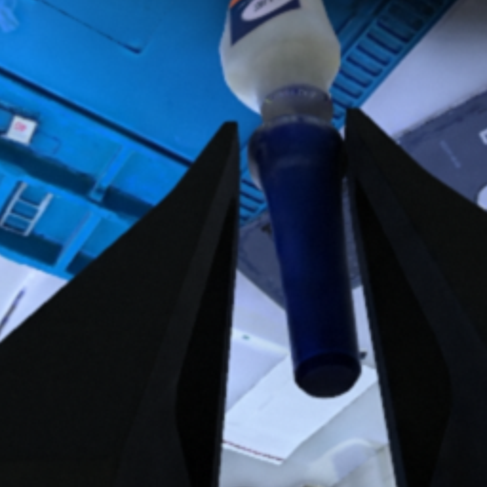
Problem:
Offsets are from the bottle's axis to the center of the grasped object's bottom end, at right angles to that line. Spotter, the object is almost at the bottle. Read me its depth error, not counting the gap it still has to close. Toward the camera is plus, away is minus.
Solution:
-4.6 mm
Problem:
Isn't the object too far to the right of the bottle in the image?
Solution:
No
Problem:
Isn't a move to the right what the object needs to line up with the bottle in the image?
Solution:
Yes
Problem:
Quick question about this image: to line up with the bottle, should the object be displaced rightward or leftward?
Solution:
It should be displaced rightward.
